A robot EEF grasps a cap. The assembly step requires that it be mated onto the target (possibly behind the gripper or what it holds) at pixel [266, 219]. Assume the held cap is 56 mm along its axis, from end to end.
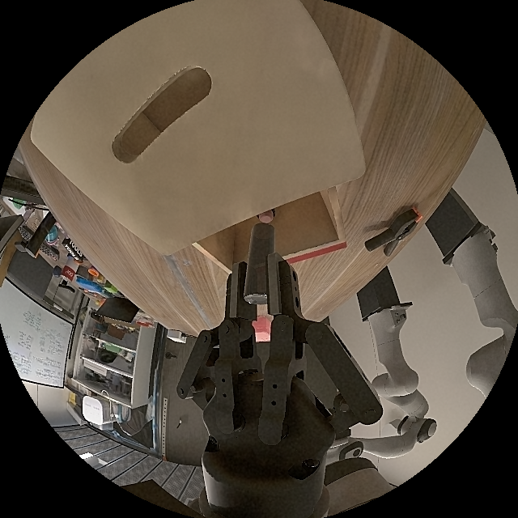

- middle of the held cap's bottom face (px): (263, 231)
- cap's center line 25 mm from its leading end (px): (261, 257)
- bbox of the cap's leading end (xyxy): [251, 222, 275, 239]
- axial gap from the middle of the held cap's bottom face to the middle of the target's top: 0.98 cm
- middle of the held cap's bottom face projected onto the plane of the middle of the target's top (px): (263, 222)
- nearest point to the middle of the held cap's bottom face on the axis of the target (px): (266, 228)
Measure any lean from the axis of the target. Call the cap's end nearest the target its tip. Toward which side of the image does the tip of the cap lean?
Right
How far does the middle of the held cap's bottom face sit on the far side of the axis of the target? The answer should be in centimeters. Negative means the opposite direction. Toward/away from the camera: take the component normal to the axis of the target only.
0.31
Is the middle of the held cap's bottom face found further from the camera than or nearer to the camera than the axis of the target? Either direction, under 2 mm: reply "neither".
further
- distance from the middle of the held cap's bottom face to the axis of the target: 0.40 cm
